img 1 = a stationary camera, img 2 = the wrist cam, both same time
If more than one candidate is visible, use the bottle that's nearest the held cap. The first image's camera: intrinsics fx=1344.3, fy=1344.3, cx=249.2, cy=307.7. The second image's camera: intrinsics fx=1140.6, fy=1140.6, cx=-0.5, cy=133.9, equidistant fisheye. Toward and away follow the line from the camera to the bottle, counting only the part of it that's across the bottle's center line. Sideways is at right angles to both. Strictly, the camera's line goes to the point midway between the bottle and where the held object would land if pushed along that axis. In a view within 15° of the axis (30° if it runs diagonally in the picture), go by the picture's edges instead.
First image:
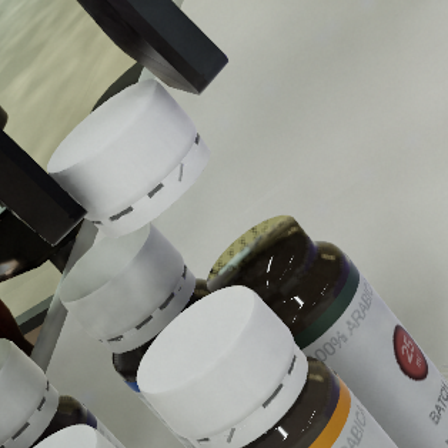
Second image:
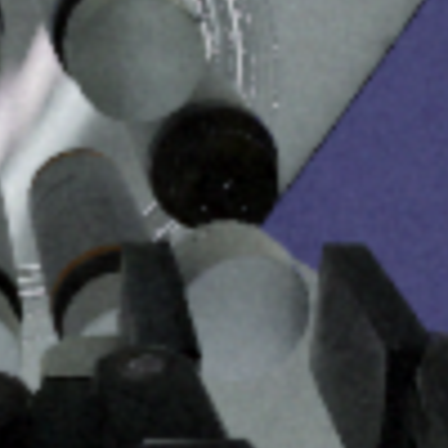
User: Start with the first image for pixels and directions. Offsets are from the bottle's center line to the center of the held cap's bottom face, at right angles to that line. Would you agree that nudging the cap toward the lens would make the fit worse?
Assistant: Yes
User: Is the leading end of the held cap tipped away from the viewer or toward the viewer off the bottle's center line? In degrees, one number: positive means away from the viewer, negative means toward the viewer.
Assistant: -1
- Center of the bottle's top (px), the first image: (250, 253)
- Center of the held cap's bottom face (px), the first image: (157, 191)
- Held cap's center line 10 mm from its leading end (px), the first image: (115, 142)
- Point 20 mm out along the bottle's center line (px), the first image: (175, 162)
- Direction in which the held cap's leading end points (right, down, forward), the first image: [0.60, 0.71, 0.38]
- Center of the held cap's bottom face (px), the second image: (221, 281)
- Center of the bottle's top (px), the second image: (228, 189)
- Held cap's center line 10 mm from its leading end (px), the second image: (237, 309)
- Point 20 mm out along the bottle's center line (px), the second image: (259, 236)
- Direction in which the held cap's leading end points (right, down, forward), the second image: [-0.06, -0.30, 0.95]
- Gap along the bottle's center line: 20.7 mm
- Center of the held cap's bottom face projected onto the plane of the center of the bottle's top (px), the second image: (193, 228)
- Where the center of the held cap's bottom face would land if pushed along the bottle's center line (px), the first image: (238, 287)
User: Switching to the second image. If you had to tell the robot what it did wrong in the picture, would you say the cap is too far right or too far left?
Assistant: I'd say it's too far left.
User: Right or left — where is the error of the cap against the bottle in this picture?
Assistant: Left
